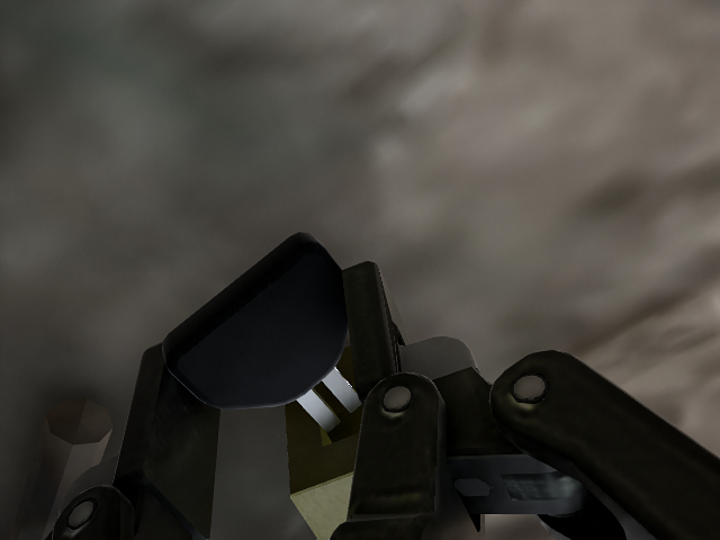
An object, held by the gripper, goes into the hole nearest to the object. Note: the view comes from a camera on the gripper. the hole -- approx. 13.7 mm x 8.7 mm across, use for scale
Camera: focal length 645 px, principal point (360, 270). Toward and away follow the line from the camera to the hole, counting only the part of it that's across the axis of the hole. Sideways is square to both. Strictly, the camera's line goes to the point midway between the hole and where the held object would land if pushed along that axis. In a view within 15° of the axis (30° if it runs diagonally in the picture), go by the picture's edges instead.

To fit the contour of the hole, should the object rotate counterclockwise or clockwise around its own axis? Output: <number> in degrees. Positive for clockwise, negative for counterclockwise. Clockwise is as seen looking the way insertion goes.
17.0
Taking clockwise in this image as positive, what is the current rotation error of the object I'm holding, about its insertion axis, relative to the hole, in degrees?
-17.0°
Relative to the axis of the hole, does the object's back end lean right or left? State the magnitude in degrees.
Left, 10.5°
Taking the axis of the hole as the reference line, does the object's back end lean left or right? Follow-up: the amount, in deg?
Left, 10.5°
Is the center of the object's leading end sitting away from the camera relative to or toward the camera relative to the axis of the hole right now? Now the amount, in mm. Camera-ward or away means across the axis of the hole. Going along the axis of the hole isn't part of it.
Away, 1.9 mm
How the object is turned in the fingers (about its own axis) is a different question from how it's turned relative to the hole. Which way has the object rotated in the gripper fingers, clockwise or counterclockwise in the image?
Counterclockwise
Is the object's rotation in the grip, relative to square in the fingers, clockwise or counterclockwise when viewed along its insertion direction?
Counterclockwise
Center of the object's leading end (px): (341, 410)
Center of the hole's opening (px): (347, 422)
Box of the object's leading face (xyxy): [318, 389, 363, 433]
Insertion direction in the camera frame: [0.34, 0.78, 0.52]
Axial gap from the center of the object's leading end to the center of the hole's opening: 2.6 mm
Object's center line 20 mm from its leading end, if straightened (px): (308, 350)
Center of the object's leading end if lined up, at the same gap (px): (343, 415)
